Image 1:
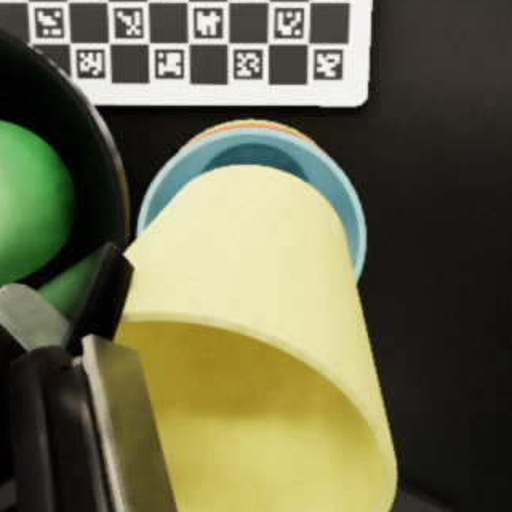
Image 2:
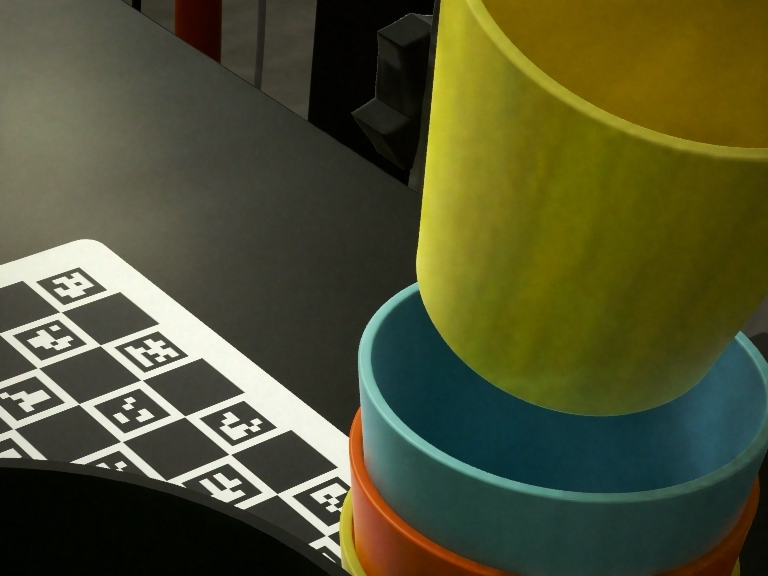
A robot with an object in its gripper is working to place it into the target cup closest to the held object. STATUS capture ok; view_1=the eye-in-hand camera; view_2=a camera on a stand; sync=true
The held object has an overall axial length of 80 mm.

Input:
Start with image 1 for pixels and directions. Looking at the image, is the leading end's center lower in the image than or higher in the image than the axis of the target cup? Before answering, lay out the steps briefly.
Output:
Leading end at [253, 246], target cup at [250, 243]
Gap along the axis ≈ 15.4 mm
Pushed straight in, it lands at [253, 234]
Its miss has a component of 9.1 px up in the image
Scale that way ≈ 2.87 px/mm
Offset = 9.1 / 2.87 = 3.2 mm
Final answer: Higher
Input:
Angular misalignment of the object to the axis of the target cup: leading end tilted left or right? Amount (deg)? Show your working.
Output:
Leading end at [253, 246]
50 mm back along its center line: [223, 358]
If it were straight, that would be at [251, 302]
The difference has a component of 28.2 px left
At about 4.22 px/mm, that's 28.2 / 4.22 = 6.7 mm
Its back end leans asin(6.7 / 50) = 8° that way, so its leading end points right
Final answer: 8° right
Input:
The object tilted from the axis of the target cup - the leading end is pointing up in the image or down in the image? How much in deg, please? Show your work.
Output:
Leading end at [253, 246]
50 mm back along its center line: [223, 358]
If it were straight, that would be at [251, 302]
The difference has a component of 61.2 px down in the image
At about 3.97 px/mm, that's 61.2 / 3.97 = 15.4 mm
Its back end leans asin(15.4 / 50) = 18° that way, so its leading end points up in the image
Final answer: 18° up
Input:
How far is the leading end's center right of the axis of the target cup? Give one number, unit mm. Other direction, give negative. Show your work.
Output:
Leading end at [253, 246], target cup at [250, 243]
Gap along the axis ≈ 15.4 mm
Pushed straight in, it lands at [253, 234]
Its miss has a component of 2.9 px right
Scale that way ≈ 2.96 px/mm
Offset = 2.9 / 2.96 = 1.0 mm
Final answer: 1.0
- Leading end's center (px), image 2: [571, 290]
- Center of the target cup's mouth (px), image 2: [568, 370]
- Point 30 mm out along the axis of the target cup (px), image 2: [590, 230]
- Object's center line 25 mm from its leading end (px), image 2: [606, 201]
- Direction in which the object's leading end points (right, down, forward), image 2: [-0.17, 0.61, 0.77]
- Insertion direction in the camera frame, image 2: [-0.08, 0.84, 0.53]
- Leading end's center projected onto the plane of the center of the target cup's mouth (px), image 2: [560, 360]
